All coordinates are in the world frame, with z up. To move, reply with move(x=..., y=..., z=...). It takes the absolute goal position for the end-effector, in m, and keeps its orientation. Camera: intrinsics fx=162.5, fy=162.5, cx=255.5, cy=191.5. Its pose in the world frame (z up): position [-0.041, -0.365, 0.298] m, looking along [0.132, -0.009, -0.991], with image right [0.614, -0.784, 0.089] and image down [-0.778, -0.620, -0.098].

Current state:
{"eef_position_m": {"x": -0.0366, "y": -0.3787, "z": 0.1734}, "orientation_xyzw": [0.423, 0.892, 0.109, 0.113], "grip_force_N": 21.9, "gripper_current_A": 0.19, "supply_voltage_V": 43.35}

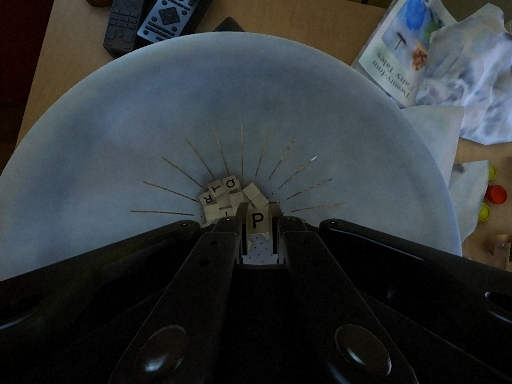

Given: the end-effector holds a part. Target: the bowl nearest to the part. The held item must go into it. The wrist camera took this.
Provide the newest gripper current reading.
0.19 A
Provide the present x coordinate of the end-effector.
-0.0366
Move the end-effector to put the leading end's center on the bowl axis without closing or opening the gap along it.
move(x=-0.0514, y=-0.3772, z=0.1734)
